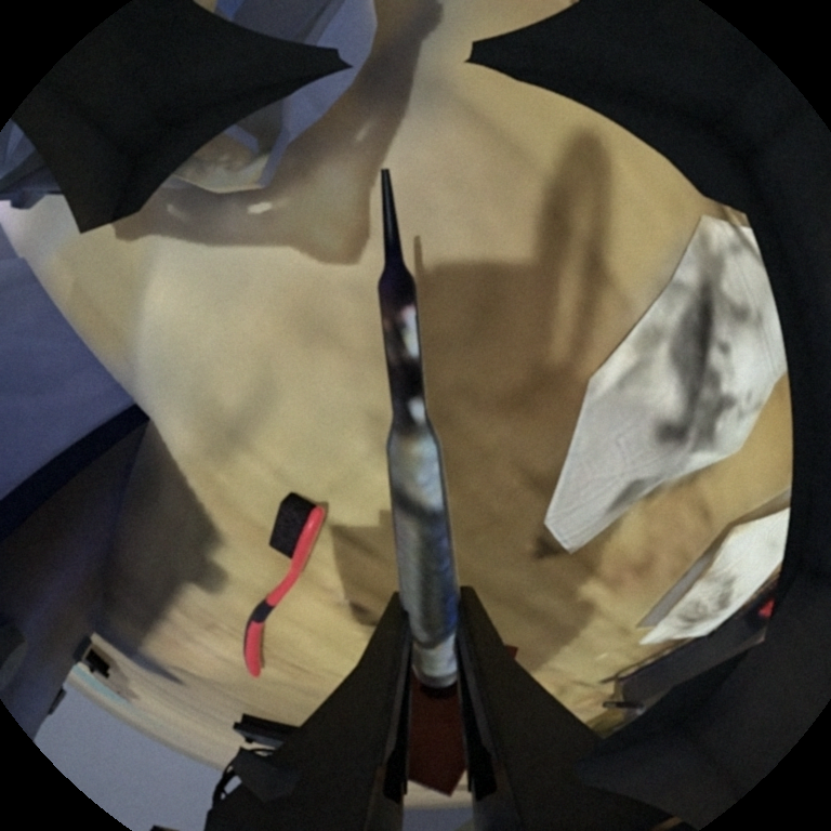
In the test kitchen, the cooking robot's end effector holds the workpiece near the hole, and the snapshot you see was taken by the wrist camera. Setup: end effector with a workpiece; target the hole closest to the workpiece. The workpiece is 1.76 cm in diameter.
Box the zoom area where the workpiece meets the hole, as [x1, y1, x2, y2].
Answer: [350, 580, 550, 780]
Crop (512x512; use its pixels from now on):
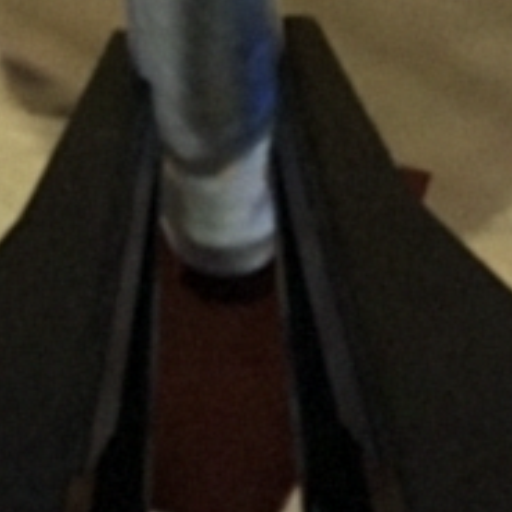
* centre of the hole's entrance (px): (233, 254)
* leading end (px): (226, 225)
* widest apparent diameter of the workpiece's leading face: 120 px
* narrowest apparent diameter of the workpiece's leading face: 99 px
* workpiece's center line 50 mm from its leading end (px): (204, 28)
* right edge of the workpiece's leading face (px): (286, 217)
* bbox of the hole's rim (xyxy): [174, 205, 292, 305]
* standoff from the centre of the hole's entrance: 22 mm
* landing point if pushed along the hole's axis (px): (232, 277)
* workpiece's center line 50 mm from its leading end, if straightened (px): (203, 28)
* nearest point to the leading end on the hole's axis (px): (227, 199)

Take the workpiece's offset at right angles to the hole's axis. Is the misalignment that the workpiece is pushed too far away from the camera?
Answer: No

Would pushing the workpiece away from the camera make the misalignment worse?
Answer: No
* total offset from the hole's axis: 4 mm
